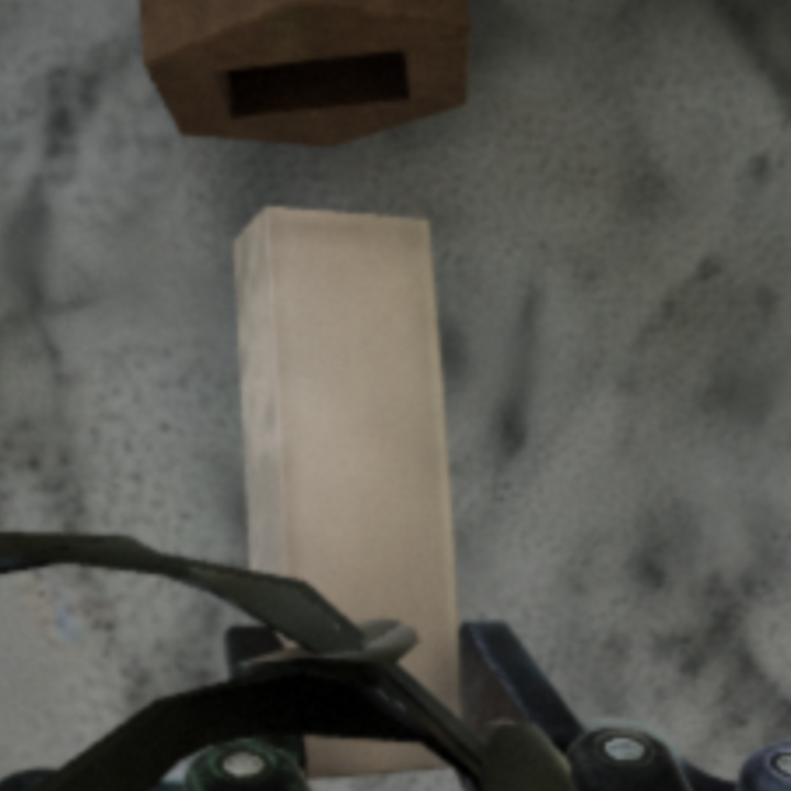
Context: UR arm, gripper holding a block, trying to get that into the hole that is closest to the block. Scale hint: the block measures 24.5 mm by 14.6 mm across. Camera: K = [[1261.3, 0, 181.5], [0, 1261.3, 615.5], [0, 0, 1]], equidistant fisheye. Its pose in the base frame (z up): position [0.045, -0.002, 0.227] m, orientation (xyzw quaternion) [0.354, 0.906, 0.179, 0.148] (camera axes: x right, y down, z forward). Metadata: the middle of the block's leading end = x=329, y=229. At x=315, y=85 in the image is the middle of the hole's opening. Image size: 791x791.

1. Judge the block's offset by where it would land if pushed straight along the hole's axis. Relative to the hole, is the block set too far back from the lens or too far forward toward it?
Too far back from the lens, 3 mm.
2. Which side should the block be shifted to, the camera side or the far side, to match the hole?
The camera side, 3 mm.
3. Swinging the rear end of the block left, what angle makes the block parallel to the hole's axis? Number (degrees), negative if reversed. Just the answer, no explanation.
-1
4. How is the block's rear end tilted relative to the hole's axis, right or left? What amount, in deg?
Left, 1 deg
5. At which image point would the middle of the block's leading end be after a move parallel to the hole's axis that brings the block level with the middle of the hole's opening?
x=315, y=93
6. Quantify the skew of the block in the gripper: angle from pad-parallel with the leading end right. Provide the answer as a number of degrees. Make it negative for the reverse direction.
-1
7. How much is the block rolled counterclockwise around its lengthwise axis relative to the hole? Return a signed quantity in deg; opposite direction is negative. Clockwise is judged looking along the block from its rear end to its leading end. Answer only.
-26
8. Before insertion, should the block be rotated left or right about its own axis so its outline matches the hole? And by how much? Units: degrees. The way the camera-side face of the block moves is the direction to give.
Left, 26 deg
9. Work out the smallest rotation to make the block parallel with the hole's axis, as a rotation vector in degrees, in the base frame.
[-1, 0, 1]
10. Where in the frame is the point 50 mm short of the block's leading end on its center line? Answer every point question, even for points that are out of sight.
x=352, y=582
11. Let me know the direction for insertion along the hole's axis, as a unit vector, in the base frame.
[-0.53, -0.73, -0.44]
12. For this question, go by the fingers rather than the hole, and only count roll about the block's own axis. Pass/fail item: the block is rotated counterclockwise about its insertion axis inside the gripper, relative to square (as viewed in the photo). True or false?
False
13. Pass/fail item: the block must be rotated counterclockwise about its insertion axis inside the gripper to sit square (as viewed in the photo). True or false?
True
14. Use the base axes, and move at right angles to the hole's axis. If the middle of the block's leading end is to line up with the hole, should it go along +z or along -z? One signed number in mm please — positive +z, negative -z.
3
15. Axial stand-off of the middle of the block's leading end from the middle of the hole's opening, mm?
21 mm
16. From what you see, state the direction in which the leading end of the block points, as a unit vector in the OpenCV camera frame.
[-0.04, -1.00, 0.04]
